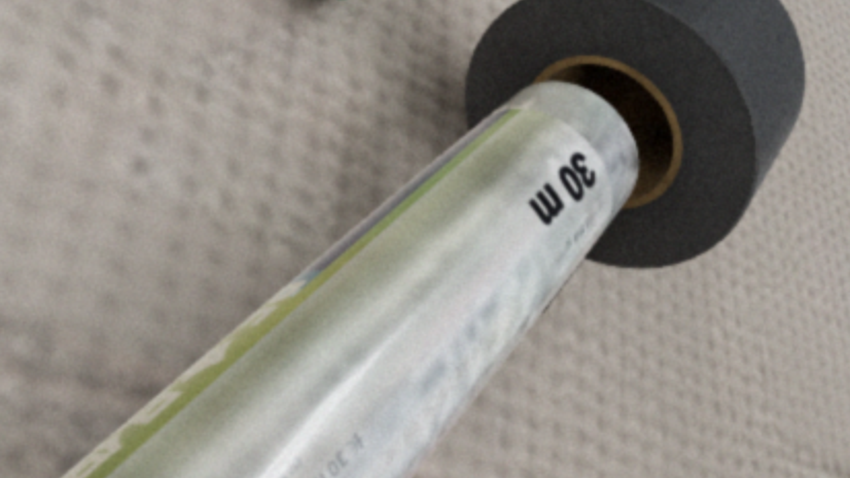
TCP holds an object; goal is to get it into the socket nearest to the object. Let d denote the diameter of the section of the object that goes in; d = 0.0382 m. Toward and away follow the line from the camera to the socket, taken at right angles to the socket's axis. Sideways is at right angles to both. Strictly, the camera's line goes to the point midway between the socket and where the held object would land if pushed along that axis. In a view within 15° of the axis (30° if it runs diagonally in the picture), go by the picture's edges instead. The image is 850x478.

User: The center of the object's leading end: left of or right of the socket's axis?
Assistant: Left

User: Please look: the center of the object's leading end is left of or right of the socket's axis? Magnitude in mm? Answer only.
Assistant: 3.1 mm left

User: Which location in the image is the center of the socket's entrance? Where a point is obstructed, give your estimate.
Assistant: (599,134)

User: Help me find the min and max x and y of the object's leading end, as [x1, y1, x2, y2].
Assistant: [502, 78, 640, 214]

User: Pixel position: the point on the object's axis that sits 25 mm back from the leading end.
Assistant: (522,196)

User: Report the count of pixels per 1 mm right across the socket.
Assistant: 3.9

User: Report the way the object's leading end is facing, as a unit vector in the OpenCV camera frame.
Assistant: [0.54, -0.40, 0.74]

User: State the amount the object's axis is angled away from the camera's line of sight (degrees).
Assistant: 37

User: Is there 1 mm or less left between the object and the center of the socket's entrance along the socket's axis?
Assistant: No

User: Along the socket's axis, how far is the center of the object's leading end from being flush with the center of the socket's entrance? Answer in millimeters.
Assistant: 14.9 mm

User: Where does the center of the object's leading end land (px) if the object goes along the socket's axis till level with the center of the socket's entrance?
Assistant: (592,123)

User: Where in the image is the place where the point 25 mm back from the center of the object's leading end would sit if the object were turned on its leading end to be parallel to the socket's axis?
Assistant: (523,195)
